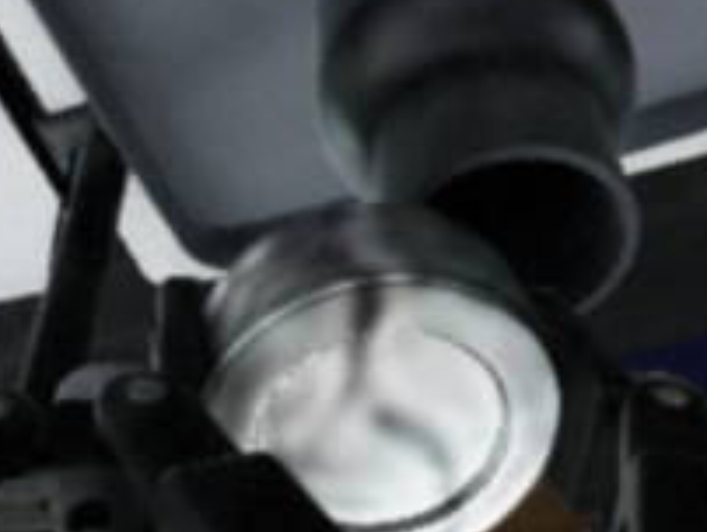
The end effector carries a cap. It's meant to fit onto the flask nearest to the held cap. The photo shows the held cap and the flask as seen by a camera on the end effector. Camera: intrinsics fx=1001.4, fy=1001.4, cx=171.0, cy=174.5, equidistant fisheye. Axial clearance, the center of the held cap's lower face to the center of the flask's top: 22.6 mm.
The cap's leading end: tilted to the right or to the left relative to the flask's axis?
left
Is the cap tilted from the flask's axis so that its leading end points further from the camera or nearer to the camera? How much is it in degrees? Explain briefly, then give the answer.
If it were straight, the cap would be seen about 49° from end-on
It's seen about 34° from end-on
Its tail end leans 49 - 34 = 15° nearer to the camera, so its leading end points further from the camera
Final answer: 15° further
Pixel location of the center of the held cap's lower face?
(363, 355)
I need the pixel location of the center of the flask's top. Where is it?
(513, 250)
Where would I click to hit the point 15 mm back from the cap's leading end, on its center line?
(376, 408)
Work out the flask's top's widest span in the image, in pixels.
262
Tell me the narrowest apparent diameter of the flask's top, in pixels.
190
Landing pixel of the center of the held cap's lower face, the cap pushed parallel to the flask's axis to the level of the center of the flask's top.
(358, 260)
